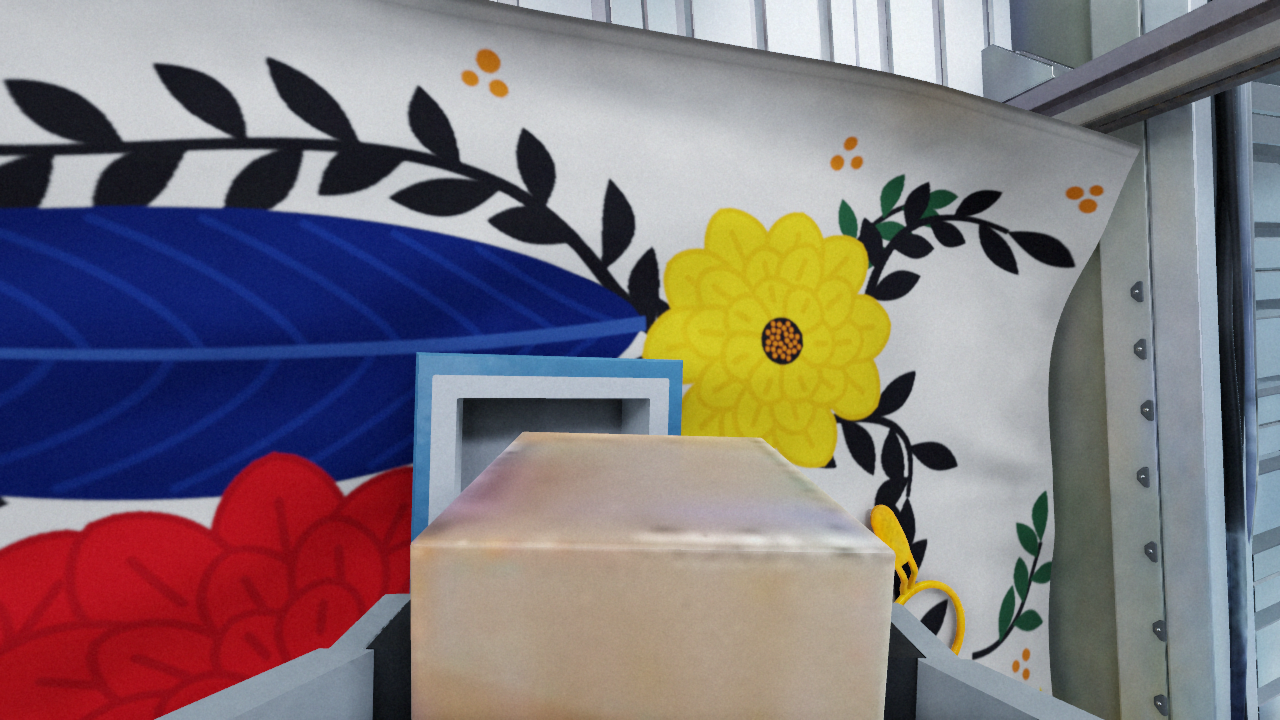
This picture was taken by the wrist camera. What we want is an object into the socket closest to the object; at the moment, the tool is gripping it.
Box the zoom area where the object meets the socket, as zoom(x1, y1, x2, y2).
zoom(380, 210, 890, 720)
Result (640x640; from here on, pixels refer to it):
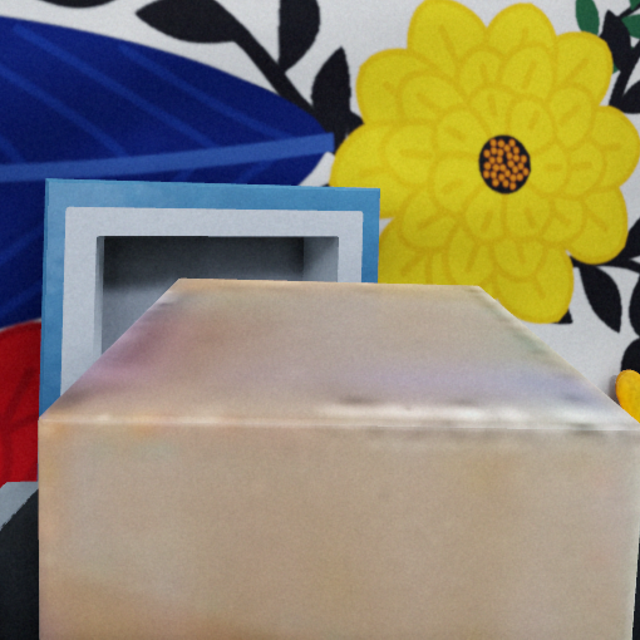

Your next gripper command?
Tilt the object's back end 17 deg to the right and 4 deg toward the top of the picture, pivoting on its leading end. Shift the object 15.6 mm to the left and 5.5 mm toward the top of the picture. Then guide it straight in.

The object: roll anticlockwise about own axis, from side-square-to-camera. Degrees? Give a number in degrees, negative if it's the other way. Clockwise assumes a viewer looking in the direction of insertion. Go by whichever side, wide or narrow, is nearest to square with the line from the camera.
-4

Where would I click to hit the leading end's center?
(325, 427)

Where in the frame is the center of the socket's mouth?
(222, 356)

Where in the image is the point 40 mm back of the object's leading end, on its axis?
(331, 578)

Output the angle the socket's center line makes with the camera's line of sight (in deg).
18 deg

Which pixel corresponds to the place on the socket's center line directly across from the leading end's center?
(247, 409)

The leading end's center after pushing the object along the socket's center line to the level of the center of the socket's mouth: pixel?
(283, 372)

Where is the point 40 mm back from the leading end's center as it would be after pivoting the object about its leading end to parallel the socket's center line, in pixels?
(417, 548)
